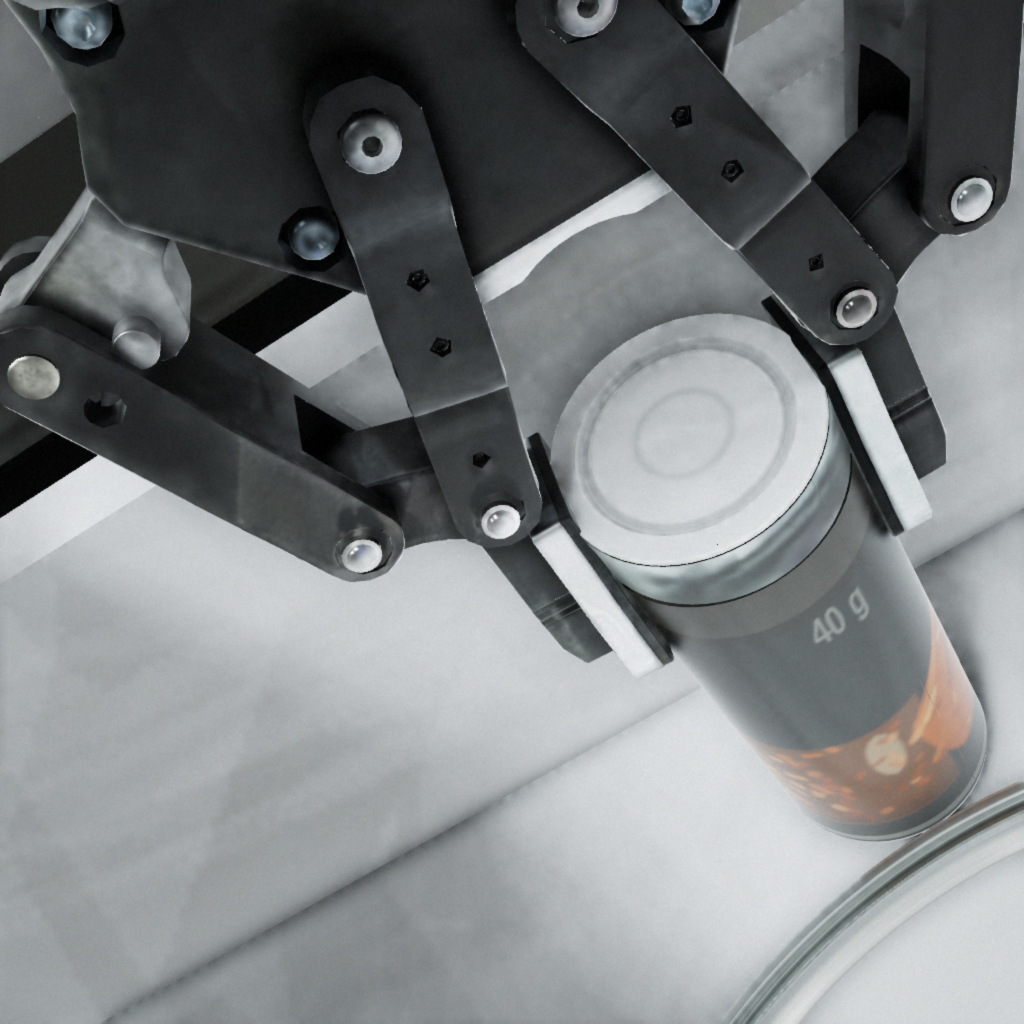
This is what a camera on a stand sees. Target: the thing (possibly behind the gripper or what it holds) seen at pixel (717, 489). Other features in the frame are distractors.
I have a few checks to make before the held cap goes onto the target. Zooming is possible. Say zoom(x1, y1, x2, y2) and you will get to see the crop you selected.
zoom(500, 310, 940, 750)
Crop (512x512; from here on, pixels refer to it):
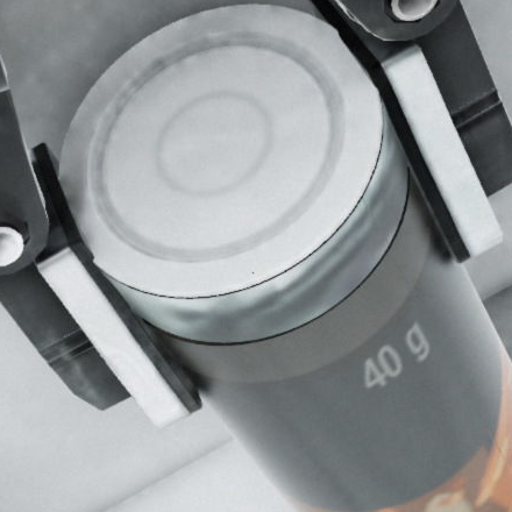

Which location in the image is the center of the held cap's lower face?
[246, 196]

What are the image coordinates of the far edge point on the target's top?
[192, 114]

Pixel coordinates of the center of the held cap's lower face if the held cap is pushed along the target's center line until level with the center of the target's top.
[254, 209]

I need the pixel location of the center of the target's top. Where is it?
[252, 208]

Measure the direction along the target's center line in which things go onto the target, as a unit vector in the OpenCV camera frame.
[0.46, 0.55, 0.69]

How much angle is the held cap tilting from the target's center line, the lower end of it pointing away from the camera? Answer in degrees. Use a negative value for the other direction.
+6

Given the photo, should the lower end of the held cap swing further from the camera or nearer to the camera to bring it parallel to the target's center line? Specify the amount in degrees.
Nearer, 6°

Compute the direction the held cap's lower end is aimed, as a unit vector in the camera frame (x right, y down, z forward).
[0.42, 0.48, 0.77]

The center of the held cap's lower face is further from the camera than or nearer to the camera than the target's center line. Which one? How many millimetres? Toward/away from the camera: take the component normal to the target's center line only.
Nearer, 0.3 mm

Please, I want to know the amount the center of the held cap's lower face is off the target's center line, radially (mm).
0.3 mm
